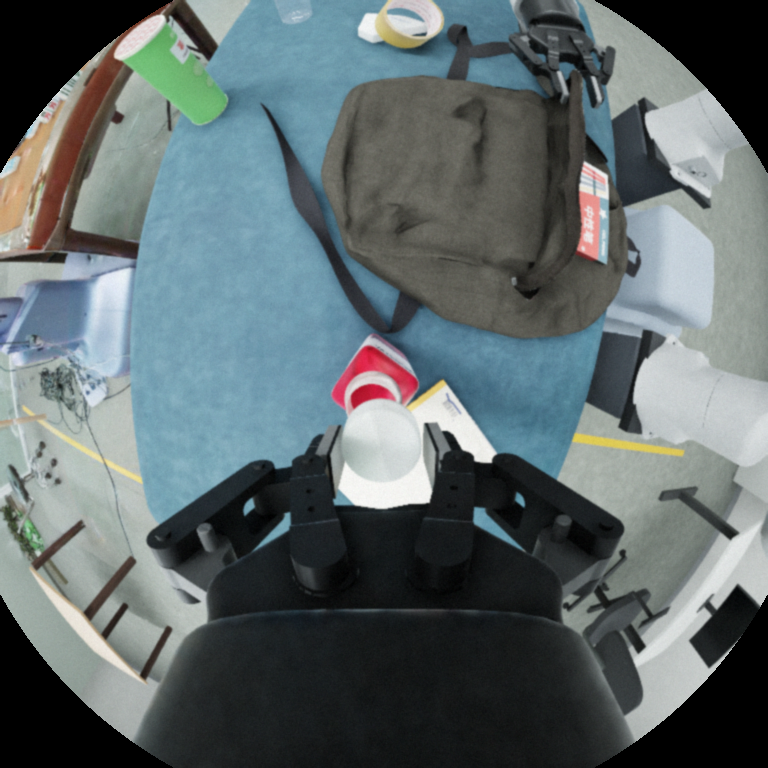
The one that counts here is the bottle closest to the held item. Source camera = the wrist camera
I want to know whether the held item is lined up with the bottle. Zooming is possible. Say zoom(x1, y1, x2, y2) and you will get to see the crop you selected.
zoom(290, 350, 440, 500)
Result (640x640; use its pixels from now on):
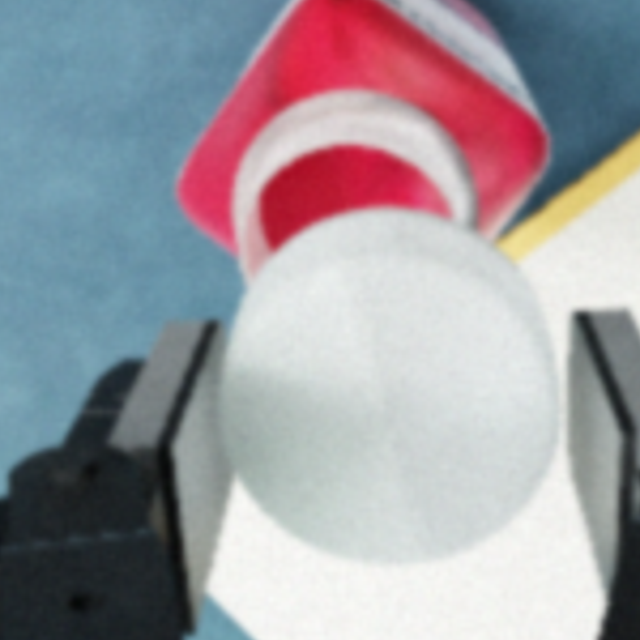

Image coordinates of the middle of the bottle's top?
[351, 249]

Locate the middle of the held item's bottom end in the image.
[392, 360]

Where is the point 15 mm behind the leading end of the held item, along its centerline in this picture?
[391, 409]

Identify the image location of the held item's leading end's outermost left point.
[231, 353]

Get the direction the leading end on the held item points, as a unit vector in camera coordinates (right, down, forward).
[0.00, -0.23, 0.97]

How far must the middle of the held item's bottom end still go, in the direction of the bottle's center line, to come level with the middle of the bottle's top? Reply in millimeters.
31.4 mm

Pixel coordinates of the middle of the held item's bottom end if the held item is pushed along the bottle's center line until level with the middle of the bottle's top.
[391, 279]

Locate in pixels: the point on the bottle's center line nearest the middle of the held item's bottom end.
[345, 326]

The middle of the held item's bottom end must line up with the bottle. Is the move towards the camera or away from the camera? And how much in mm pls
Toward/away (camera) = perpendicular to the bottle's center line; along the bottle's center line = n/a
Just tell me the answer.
Towards, 4.4 mm

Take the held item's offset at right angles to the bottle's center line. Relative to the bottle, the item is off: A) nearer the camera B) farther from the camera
B

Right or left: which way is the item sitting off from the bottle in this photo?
right

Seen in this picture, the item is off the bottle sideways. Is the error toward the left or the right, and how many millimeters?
Toward the right, 6.1 mm
